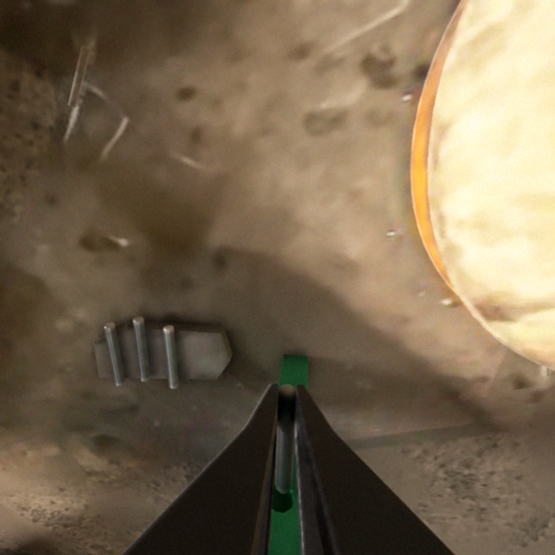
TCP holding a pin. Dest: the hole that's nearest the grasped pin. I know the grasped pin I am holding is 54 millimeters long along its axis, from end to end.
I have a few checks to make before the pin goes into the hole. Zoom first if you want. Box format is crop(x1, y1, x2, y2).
crop(210, 410, 340, 540)
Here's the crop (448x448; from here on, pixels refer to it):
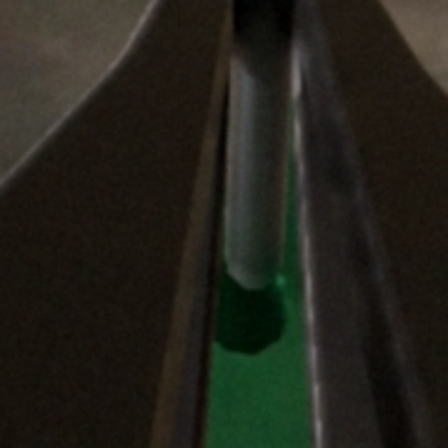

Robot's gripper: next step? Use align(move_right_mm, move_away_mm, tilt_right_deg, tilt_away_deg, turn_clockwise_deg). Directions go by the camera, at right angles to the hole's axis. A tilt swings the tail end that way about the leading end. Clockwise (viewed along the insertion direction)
align(-0.9, -3.1, 0, 1, 0)
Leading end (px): (253, 265)
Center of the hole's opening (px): (245, 303)
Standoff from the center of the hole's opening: 2 mm
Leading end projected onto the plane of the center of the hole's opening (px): (253, 277)
